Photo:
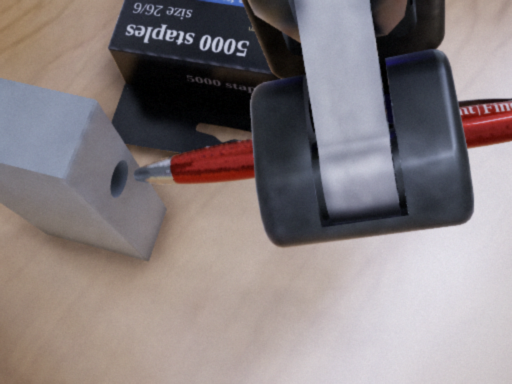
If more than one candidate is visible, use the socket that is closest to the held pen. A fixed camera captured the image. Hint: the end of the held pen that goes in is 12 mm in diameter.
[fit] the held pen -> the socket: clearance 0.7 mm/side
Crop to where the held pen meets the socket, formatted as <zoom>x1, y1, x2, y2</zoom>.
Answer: <zoom>70, 100, 240, 270</zoom>
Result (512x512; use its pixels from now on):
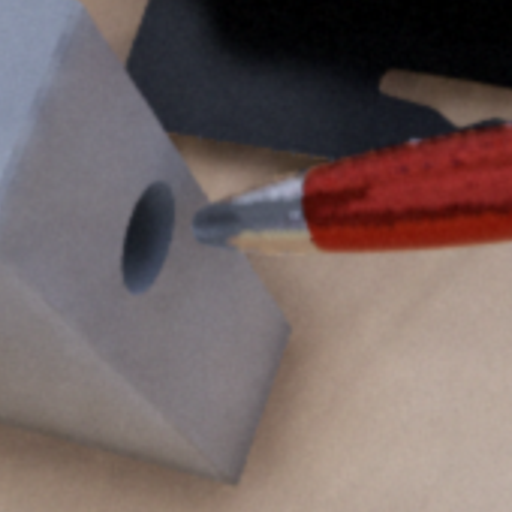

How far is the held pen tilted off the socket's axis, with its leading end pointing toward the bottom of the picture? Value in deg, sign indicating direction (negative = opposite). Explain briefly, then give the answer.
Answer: Leading end at (197, 228)
30 mm back along its center line: (446, 191)
If it were straight, that would be at (447, 289)
The difference has a component of 93.7 px toward the top of the picture
At about 9.02 px/mm, that's 93.7 / 9.02 = 10.4 mm
Its tail end leans asin(10.4 / 30) = 20° that way, so its leading end points toward the bottom of the picture
So: +20

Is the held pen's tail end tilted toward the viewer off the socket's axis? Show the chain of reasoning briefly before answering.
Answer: If it were straight, the held pen would be seen about 70° from end-on
It's seen about 64° from end-on
Its tail end leans 70 - 64 = 6° toward the viewer, so its leading end points away from the viewer
So: Yes

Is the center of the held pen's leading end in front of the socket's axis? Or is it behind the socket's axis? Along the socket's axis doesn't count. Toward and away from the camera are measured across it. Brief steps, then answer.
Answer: Leading end at (197, 228), socket at (149, 237)
Gap along the axis ≈ 3.0 mm
Pushed straight in, it lands at (173, 222)
Its miss has a component of 19.4 px away from the viewer
Scale that way ≈ 3.35 px/mm
Offset = 19.4 / 3.35 = 5.8 mm
So: Behind
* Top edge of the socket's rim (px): (163, 179)
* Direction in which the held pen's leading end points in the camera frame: [-0.96, 0.13, 0.24]
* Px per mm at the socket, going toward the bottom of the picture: 9.0
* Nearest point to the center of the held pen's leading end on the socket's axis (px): (174, 244)
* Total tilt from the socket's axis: 21 degrees
